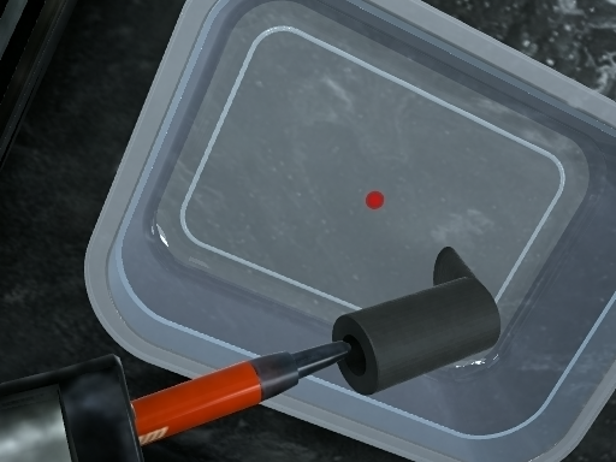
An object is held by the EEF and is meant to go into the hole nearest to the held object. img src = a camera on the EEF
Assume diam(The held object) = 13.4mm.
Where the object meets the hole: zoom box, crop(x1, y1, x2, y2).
crop(180, 220, 420, 460)
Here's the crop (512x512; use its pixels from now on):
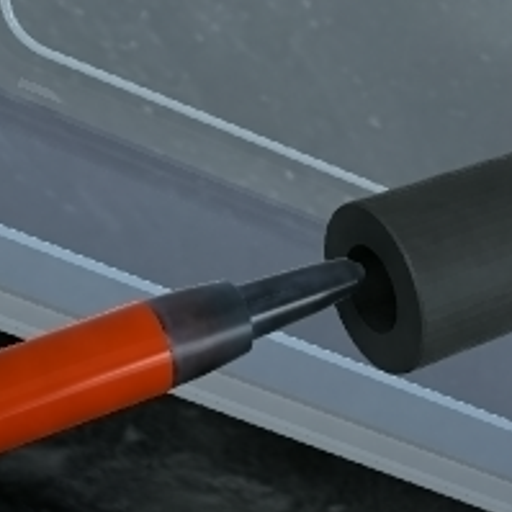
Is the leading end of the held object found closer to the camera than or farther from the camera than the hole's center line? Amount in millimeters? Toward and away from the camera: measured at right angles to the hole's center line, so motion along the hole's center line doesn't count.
closer, 3 mm
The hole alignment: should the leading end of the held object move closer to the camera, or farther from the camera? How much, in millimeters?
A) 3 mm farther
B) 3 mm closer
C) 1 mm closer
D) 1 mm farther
A
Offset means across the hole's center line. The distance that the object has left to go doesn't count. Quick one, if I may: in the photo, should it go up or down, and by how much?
Down, 3 mm
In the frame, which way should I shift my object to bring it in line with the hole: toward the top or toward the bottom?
bottom
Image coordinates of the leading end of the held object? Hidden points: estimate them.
[362, 270]
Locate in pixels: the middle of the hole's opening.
[370, 289]
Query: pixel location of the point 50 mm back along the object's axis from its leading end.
[62, 378]
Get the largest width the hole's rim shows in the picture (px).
94 px
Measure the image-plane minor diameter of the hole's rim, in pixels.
44 px
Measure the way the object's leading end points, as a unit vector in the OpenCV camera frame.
[0.85, -0.22, 0.48]
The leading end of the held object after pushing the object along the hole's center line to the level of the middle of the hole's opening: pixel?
[374, 266]
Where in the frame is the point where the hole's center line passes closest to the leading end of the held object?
[359, 293]
